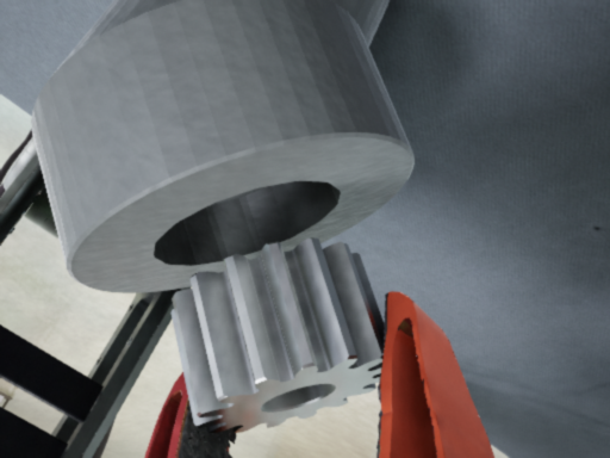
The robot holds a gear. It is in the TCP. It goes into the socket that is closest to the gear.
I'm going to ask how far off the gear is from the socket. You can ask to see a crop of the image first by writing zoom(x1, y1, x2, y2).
zoom(20, 108, 370, 458)
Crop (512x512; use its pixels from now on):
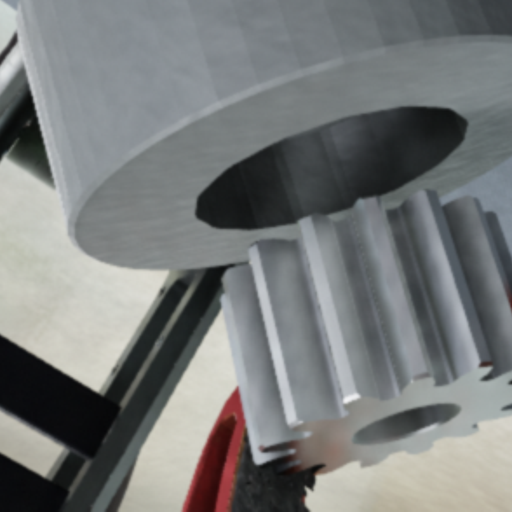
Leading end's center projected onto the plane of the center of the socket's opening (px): (331,174)
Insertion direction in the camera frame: [-0.33, -0.90, 0.28]
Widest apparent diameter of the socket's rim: 284 px
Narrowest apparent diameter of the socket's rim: 88 px
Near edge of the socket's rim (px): (318,125)
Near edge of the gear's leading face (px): (342,201)
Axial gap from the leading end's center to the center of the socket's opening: 14.1 mm
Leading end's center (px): (360,260)
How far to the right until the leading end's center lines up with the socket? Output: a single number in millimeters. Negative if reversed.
0.4
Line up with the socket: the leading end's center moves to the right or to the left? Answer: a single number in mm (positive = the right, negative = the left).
0.4
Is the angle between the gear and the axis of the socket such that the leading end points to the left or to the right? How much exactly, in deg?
Right, 2.8°
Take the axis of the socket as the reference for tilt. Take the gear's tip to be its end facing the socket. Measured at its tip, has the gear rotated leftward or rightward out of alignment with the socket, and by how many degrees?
Rightward, 2.8°
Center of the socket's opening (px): (334,173)
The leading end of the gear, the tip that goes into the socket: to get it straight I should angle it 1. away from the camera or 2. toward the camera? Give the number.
2
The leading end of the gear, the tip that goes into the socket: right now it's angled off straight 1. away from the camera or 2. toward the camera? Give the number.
1
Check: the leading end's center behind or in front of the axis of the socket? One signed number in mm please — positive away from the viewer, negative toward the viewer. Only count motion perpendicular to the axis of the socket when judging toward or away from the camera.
0.1
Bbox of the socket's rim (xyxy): [196, 106, 466, 229]
